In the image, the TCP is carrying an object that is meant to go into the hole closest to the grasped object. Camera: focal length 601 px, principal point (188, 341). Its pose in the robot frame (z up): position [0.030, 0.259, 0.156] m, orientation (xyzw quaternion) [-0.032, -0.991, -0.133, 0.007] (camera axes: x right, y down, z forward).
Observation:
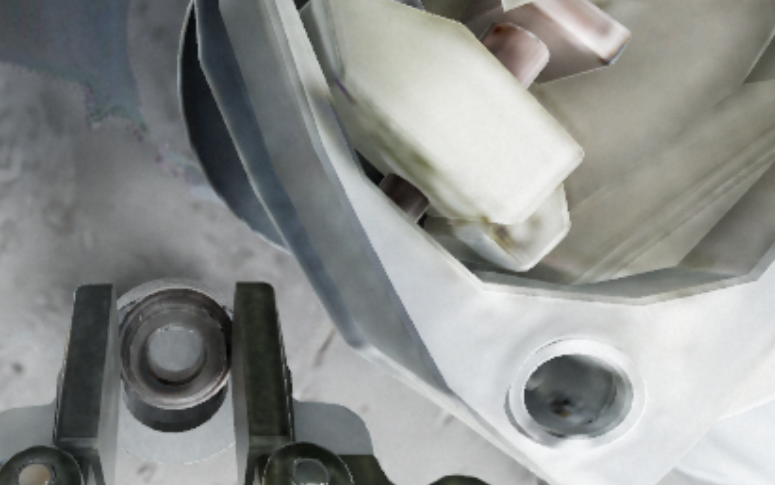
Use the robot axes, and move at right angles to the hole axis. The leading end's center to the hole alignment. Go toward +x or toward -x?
+x

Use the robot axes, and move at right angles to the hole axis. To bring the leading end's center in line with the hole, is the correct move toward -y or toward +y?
+y

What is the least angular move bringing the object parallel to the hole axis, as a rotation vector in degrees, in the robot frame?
[-5, 0, 0]

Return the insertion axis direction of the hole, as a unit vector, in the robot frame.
[0.00, 0.00, -1.00]

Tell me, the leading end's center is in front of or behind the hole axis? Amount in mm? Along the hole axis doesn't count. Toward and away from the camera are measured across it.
In front, 13 mm

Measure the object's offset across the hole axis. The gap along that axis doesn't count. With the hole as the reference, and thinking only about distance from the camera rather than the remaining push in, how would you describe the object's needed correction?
Further from the camera
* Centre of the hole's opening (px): (174, 382)
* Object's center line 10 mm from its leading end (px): (175, 354)
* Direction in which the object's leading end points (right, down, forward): [-0.02, -0.18, 0.98]
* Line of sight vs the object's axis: 11°
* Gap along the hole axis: 12 mm
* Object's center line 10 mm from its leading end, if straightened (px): (175, 358)
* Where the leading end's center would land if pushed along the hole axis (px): (175, 330)
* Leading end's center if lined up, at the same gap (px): (174, 400)
